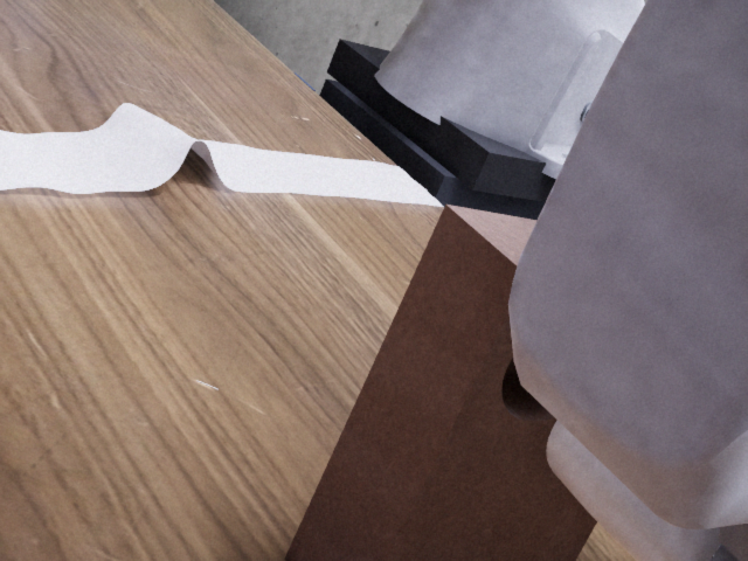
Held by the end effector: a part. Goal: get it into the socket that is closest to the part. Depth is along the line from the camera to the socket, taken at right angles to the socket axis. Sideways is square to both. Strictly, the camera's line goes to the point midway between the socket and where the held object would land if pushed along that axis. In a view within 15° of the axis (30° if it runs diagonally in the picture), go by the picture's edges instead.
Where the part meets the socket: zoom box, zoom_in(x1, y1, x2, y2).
zoom_in(368, 181, 748, 561)
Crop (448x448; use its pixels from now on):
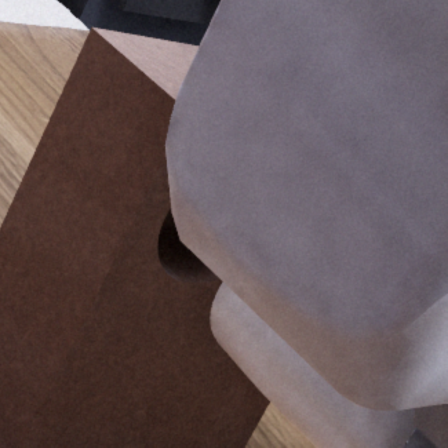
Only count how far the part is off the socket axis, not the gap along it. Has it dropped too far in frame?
Yes
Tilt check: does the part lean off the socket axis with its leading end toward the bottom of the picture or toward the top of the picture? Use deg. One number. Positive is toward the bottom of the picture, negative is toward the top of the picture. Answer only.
-1
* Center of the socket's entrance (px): (225, 220)
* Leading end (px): (274, 288)
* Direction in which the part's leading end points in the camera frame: [-0.49, -0.52, 0.70]
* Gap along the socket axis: 18 mm
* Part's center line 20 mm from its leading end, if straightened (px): (344, 355)
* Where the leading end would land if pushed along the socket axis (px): (217, 234)
